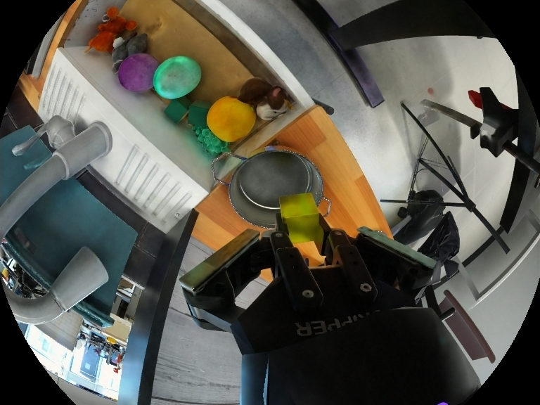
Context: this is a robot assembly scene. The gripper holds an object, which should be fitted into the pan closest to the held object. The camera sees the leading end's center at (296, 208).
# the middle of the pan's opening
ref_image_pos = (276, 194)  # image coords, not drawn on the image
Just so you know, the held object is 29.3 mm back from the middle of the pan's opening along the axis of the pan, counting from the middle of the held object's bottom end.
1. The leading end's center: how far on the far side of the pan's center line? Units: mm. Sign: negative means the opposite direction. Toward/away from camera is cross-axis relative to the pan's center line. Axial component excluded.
-2.5
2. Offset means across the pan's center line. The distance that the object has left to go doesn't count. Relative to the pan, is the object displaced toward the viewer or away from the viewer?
Toward the viewer
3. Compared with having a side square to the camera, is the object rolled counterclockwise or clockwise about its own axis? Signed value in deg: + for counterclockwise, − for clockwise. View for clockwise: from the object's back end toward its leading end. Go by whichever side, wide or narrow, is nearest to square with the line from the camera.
-8.3
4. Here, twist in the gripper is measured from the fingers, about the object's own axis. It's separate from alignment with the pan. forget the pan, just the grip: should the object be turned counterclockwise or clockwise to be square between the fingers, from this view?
clockwise
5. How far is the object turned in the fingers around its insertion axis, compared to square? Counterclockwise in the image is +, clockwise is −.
8.6°
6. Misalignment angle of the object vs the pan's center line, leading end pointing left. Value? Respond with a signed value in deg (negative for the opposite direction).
0.6
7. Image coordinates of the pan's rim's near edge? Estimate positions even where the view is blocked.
(267, 152)
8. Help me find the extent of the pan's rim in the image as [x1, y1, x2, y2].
[230, 152, 321, 227]
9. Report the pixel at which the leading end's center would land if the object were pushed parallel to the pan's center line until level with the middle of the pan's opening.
(291, 190)
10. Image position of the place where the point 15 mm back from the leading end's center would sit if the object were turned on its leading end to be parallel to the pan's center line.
(298, 219)
